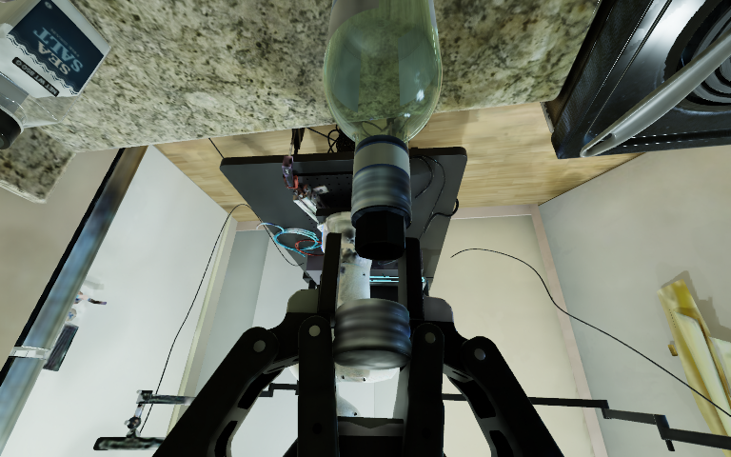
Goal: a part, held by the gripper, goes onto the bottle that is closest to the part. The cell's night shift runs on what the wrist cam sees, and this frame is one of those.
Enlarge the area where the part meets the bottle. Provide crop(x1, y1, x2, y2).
crop(250, 190, 480, 420)
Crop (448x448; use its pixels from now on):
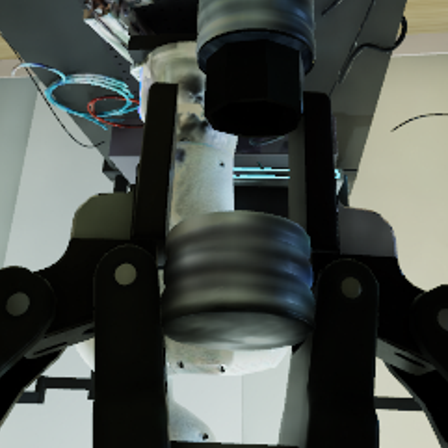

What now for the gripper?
Tilt the part's rear end 9 degrees away from the camera, pivoting on its leading end. Shift the part 3.5 mm right and 4.1 mm away from the camera. Then push it straight on.

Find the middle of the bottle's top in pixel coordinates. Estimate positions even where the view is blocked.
[255, 119]

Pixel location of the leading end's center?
[237, 239]

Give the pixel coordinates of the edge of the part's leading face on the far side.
[238, 265]

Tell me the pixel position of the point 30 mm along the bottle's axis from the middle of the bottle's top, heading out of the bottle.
[254, 250]

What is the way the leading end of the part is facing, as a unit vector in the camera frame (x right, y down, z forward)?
[0.02, -0.80, 0.61]

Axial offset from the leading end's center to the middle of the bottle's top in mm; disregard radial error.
28.7 mm

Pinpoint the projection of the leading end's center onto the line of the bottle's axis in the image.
[254, 244]

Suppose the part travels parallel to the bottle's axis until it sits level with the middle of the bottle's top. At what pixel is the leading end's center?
[240, 112]

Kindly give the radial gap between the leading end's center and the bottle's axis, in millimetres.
5.3 mm
